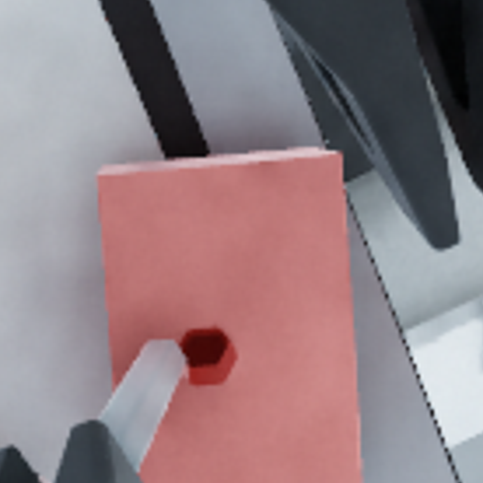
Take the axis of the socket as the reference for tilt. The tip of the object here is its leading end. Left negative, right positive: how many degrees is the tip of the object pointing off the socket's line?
7°

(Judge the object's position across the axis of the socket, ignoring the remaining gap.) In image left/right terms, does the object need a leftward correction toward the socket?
No

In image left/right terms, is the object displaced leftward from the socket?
Yes
